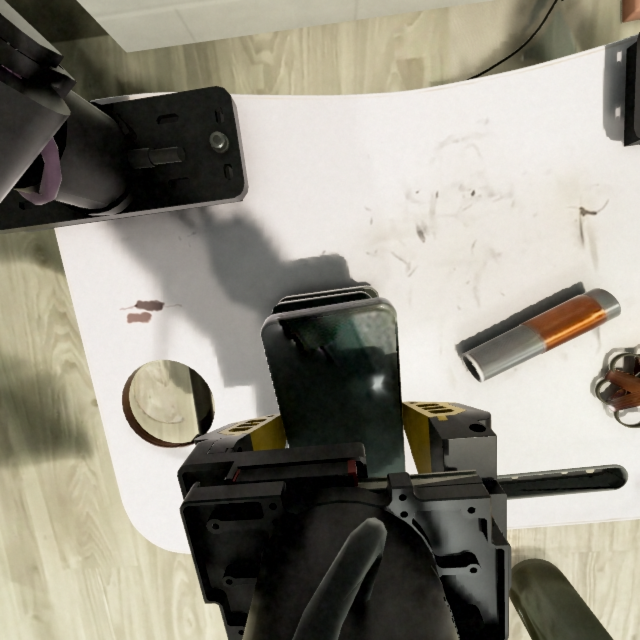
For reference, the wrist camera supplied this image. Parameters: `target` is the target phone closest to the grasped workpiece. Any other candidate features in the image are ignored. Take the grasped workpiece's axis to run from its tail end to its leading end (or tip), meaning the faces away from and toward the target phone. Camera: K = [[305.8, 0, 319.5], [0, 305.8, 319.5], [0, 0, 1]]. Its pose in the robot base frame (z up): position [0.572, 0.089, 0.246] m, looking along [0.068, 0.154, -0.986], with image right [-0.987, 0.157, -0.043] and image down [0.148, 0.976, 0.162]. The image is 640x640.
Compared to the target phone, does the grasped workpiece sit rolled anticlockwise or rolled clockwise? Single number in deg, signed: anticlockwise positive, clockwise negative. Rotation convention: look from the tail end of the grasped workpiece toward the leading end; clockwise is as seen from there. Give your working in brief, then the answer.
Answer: Across its leading end, its midline runs from (286, 419) to (398, 406)
Matched to the target phone, that would run from (286, 419) to (398, 405)
So it's rolled about 1° clockwise
So: -1

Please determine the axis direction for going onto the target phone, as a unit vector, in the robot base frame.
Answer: [0.00, 0.00, -1.00]

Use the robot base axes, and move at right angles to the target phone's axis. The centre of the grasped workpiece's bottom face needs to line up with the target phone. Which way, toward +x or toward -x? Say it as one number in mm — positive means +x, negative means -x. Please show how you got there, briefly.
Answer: Move to the right ≈ -3.4 mm, along [-0.99, 0.11, 0.00]
Move further from the camera ≈ 5.2 mm, along [0.11, 0.99, 0.00]
x: -3.4 × -0.99 + 5.2 × 0.11 = 3.9 mm
So: 3.9

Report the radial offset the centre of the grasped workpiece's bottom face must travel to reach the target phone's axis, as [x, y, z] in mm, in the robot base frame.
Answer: [3.9, 4.8, 0.0]

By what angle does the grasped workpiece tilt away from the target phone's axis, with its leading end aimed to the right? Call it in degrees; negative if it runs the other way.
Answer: -1

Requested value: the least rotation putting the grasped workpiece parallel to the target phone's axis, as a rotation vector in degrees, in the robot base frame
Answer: [14, 0, 0]

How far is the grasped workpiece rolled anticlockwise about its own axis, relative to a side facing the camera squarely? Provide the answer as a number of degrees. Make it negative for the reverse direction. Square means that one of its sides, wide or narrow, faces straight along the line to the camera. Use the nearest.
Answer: 3

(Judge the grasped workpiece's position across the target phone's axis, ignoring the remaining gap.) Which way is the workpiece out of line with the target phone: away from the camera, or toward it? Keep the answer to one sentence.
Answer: It is out of line toward the camera.

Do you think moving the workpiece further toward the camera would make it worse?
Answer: Yes

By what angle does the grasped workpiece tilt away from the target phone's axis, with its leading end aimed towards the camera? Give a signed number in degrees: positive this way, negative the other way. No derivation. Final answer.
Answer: 14

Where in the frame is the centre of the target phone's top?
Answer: (336, 402)

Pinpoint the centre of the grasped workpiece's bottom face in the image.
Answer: (342, 413)

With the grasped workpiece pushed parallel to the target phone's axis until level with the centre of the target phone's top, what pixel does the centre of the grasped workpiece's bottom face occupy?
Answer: (341, 396)

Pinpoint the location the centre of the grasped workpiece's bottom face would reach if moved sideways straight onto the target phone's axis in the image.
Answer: (337, 420)
